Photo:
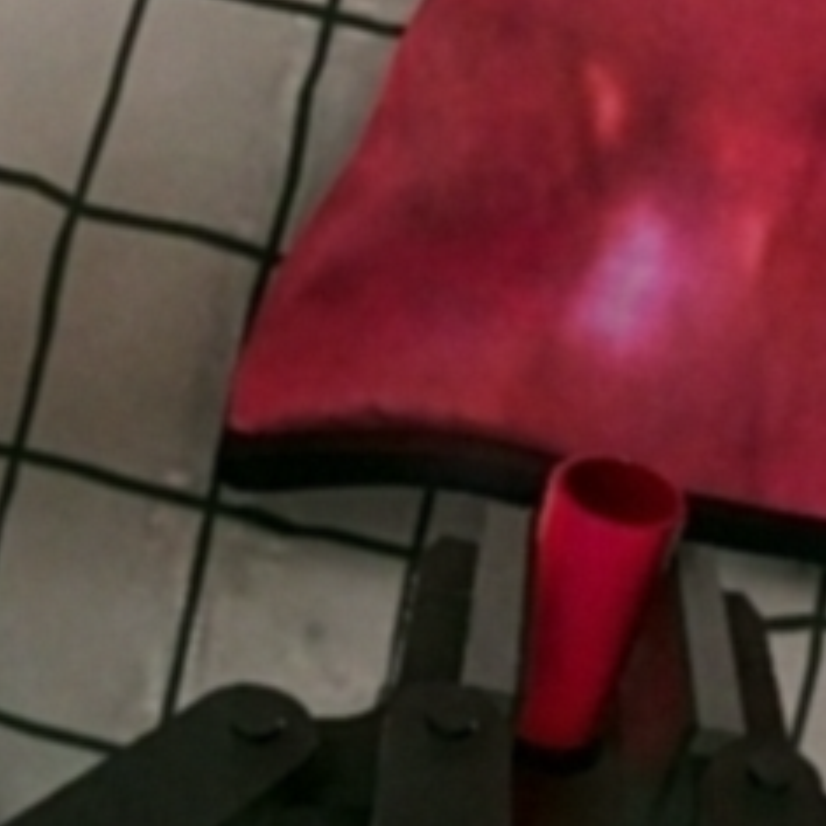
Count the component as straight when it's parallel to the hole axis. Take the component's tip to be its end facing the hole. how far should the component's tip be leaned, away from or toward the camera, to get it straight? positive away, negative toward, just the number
-7°

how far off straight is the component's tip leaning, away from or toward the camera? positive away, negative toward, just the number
+7°
